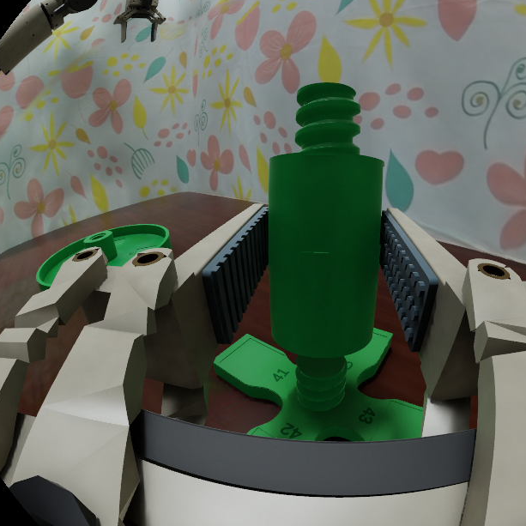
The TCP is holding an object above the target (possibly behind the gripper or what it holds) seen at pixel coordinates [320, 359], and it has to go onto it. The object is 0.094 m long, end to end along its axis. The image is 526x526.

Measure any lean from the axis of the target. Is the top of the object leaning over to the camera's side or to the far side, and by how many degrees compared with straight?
To the far side, 12 degrees.

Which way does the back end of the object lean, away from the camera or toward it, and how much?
Away from the camera, 12 degrees.

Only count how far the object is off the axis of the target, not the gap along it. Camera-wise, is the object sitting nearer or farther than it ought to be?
farther

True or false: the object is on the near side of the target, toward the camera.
False
